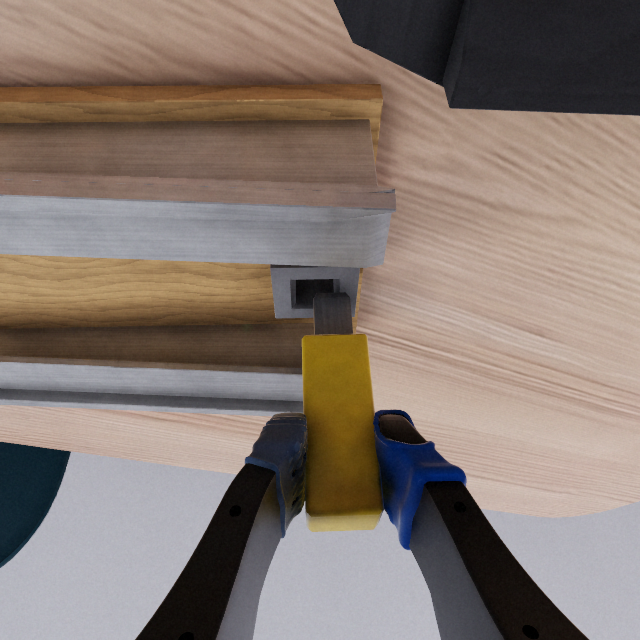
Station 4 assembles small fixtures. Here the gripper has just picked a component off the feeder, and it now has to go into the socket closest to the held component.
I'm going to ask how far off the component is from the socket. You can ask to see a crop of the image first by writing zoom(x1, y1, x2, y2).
zoom(230, 240, 440, 450)
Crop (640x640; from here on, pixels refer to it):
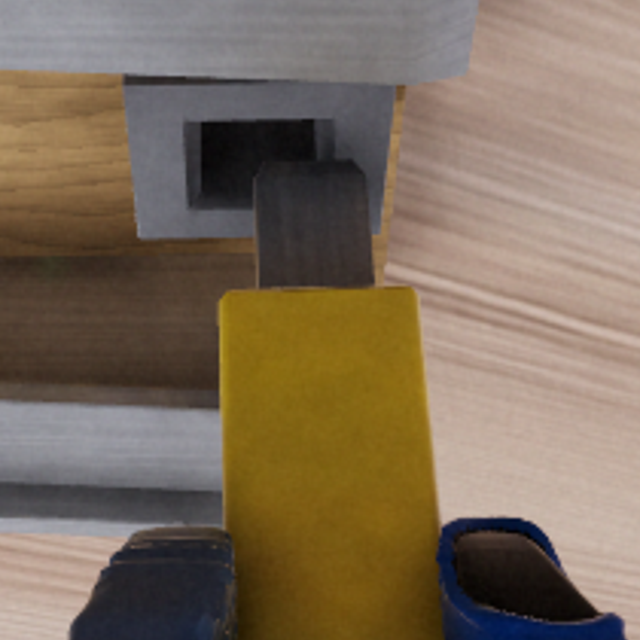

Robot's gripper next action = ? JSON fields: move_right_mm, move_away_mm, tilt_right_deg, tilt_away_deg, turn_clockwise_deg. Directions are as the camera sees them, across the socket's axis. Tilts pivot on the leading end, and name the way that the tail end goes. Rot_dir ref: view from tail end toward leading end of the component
{"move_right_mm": -5.2, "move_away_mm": -3.4, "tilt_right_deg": -1, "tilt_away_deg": -1, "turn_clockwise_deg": 0}
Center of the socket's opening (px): [259, 166]
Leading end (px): [307, 184]
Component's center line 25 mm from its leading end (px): [319, 385]
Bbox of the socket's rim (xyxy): [187, 121, 331, 207]
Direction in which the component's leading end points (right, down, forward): [-0.04, -0.84, 0.54]

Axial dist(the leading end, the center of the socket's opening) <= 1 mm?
Yes
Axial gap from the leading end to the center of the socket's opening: 0.3 mm
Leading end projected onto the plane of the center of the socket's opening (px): [307, 182]
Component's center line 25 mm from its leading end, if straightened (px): [317, 383]
